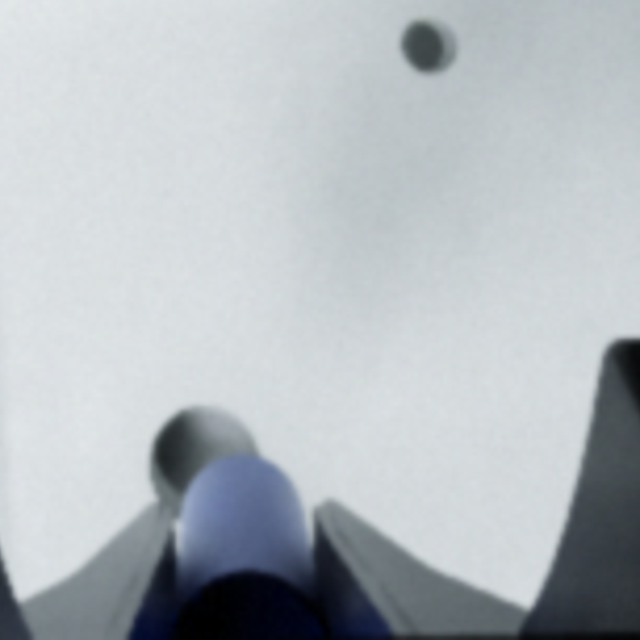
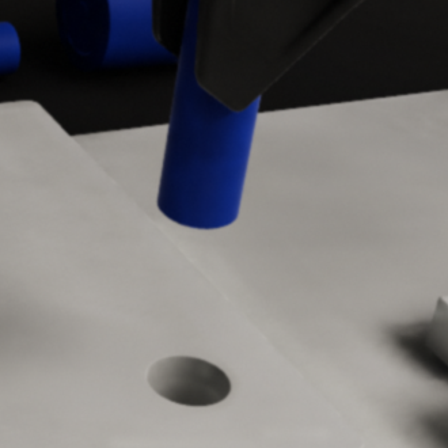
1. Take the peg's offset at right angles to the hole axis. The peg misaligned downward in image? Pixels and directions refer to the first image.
No
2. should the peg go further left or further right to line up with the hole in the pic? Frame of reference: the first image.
further left
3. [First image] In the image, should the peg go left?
Yes
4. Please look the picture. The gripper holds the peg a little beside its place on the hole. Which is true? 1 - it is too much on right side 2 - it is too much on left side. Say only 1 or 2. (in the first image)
1
